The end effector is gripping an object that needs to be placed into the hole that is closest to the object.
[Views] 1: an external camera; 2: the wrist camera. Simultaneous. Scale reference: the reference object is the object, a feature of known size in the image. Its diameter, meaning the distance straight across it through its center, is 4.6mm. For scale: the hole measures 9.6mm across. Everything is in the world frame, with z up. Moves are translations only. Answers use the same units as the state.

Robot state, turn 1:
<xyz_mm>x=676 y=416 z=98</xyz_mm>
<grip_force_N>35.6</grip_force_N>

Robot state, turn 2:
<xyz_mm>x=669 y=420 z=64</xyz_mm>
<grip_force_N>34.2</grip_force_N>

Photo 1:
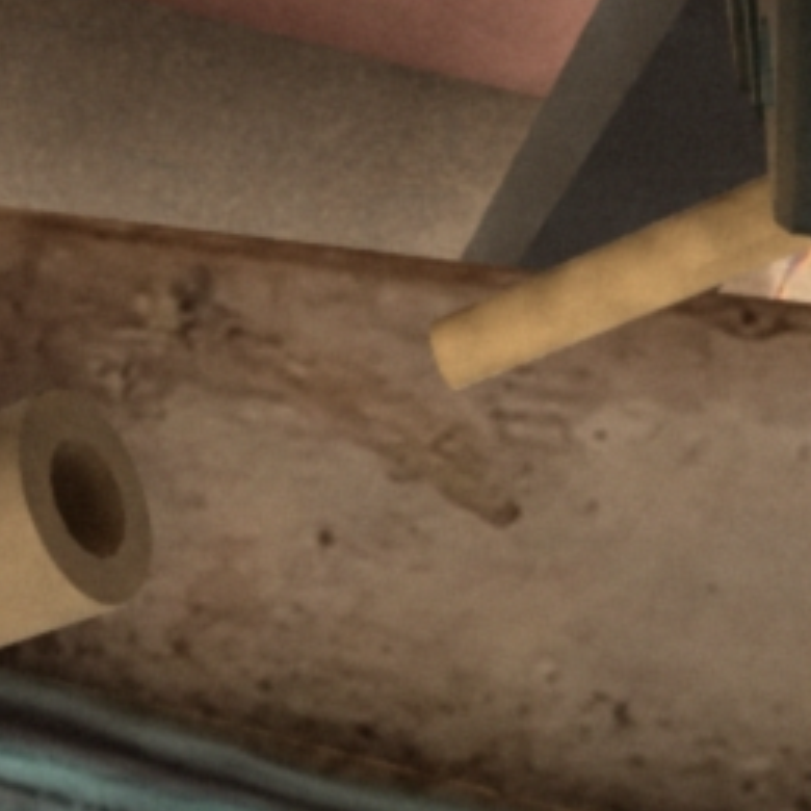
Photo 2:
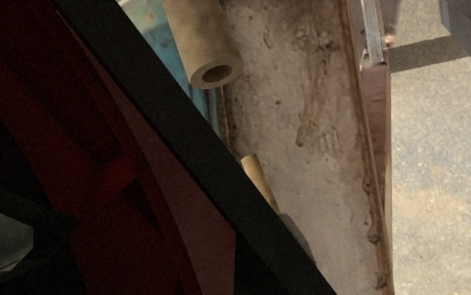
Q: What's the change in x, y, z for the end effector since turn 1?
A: x=-7 y=4 z=-34
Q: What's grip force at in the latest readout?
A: 34.2 N
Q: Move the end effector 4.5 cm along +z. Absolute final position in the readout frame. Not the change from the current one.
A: x=669 y=420 z=109
